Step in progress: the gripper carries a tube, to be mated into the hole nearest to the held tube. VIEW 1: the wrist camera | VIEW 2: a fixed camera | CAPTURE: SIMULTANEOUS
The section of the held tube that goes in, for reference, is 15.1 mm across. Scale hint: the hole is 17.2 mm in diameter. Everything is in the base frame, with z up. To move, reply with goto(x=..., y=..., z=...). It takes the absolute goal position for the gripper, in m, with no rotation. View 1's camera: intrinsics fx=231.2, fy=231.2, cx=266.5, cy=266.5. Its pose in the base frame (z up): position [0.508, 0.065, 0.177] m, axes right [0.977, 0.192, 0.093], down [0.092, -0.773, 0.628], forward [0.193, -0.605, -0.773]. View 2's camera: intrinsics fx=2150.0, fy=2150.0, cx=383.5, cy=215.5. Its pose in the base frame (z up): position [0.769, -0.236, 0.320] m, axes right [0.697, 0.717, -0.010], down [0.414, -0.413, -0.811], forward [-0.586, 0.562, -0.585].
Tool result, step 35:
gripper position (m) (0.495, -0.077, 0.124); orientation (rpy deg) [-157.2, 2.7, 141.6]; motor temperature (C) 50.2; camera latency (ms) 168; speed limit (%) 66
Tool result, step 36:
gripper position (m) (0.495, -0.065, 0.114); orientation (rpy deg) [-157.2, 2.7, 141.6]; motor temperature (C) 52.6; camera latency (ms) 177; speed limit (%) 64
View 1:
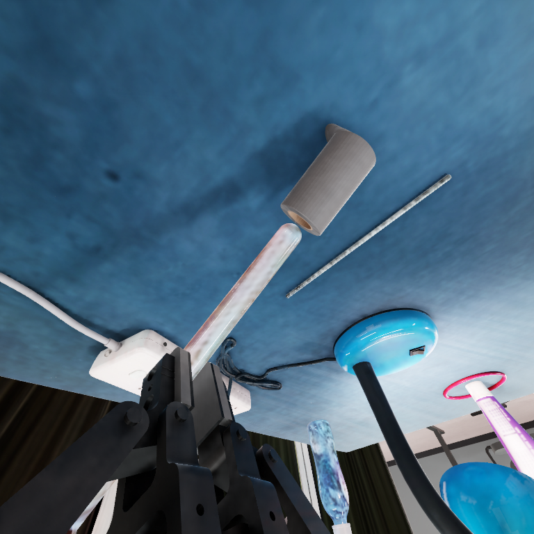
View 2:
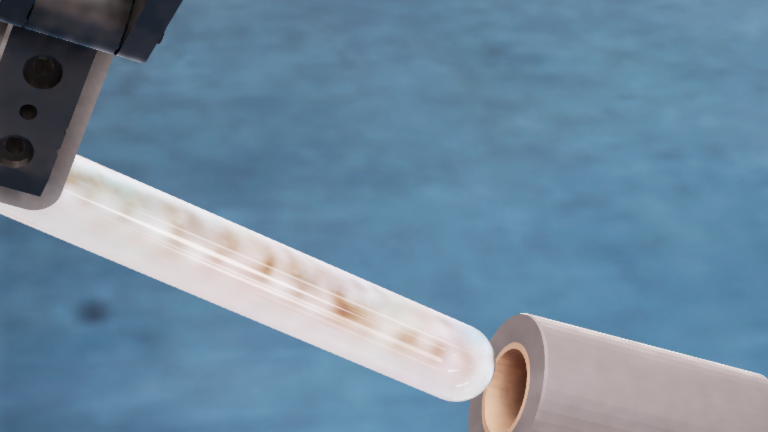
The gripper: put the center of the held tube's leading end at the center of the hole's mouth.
goto(x=0.497, y=-0.063, z=0.110)
